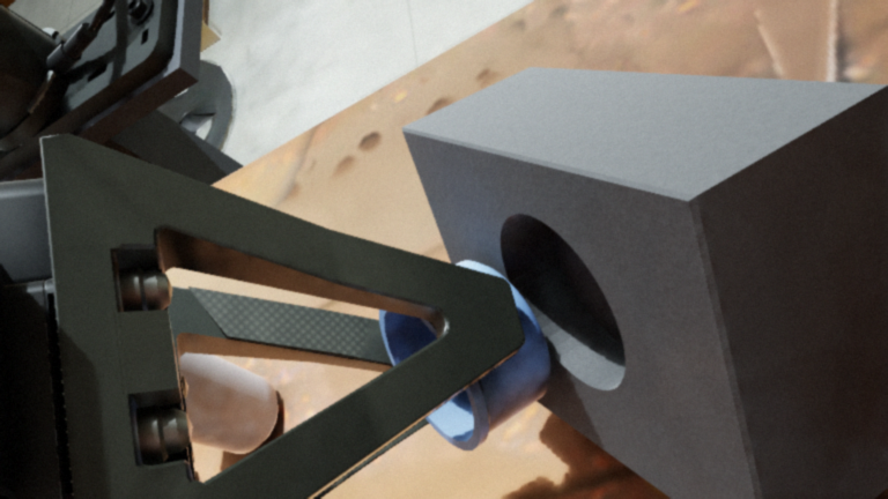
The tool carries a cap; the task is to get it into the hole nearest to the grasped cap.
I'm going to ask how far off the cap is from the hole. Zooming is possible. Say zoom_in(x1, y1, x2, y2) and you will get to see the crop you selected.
zoom_in(420, 80, 740, 400)
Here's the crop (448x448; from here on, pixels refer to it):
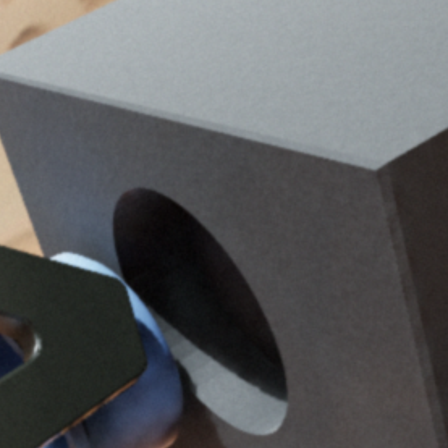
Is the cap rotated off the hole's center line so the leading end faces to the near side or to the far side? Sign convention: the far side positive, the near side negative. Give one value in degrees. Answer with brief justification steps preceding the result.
Leading end at [118, 345]
10 mm back along its center line: [65, 377]
If it were straight, that would be at [62, 378]
The difference has a component of 2.3 px to the near side
At about 1.87 px/mm, that's 2.3 / 1.87 = 1.2 mm
Its tail end leans asin(1.2 / 10) = 7° that way, so its leading end points to the far side
Answer: 7
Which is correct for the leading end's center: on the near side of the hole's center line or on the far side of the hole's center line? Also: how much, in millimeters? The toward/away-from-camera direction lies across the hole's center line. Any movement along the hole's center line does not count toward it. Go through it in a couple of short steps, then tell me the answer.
Leading end at [118, 345], hole at [193, 312]
Gap along the axis ≈ 2.4 mm
Pushed straight in, it lands at [131, 337]
Its miss has a component of 65.9 px to the far side
Scale that way ≈ 2.63 px/mm
Offset = 65.9 / 2.63 = 25.1 mm
Answer: far side, 25.1 mm
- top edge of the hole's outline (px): [121, 194]
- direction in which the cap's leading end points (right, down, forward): [0.80, -0.42, 0.42]
